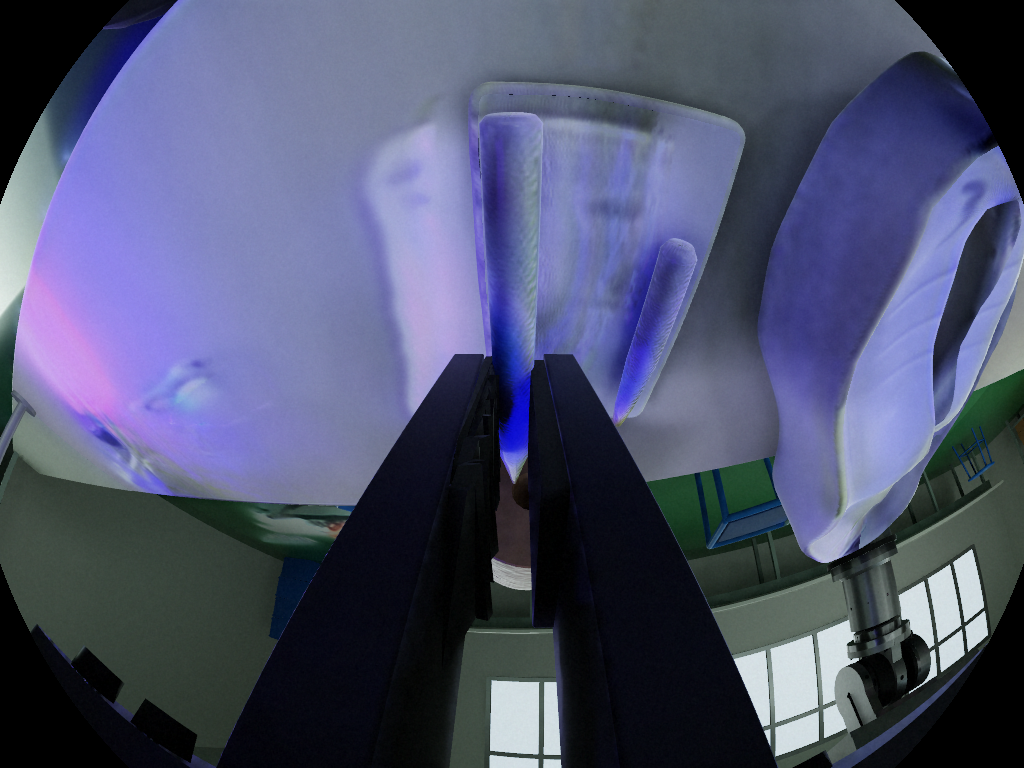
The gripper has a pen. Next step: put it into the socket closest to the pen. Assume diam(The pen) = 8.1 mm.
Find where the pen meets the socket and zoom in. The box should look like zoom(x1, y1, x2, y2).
zoom(440, 410, 580, 550)
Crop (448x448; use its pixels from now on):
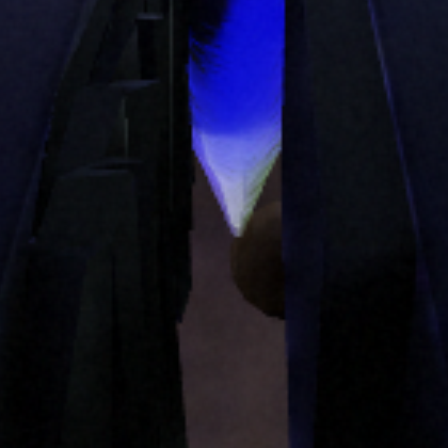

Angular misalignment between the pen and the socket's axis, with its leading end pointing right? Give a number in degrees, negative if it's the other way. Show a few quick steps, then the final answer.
Leading end at [237, 231]
30 mm back along its center line: [236, 62]
If it were straight, that would be at [242, 69]
The difference has a component of 6.9 px left
At about 13.04 px/mm, that's 6.9 / 13.04 = 0.5 mm
Its back end leans asin(0.5 / 30) = 1° that way, so its leading end points right
Final answer: 1

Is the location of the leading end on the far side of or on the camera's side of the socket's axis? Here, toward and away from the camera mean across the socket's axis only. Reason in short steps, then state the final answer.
Leading end at [237, 231], socket at [297, 259]
Gap along the axis ≈ 1.0 mm
Pushed straight in, it lands at [237, 235]
Its miss has a component of 18.6 px away from the camera
Scale that way ≈ 9.24 px/mm
Offset = 18.6 / 9.24 = 2.0 mm
Final answer: far side

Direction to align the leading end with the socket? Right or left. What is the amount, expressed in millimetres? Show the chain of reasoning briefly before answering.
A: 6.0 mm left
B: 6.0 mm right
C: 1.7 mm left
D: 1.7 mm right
Leading end at [237, 231], socket at [297, 259]
Gap along the axis ≈ 1.0 mm
Pushed straight in, it lands at [237, 235]
Its miss has a component of 61.6 px left
Scale that way ≈ 10.21 px/mm
Offset = 61.6 / 10.21 = 6.0 mm
Final answer: B
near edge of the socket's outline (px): [292, 322]
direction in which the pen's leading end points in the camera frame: [0.01, 0.65, 0.76]
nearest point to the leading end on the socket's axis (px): [298, 255]
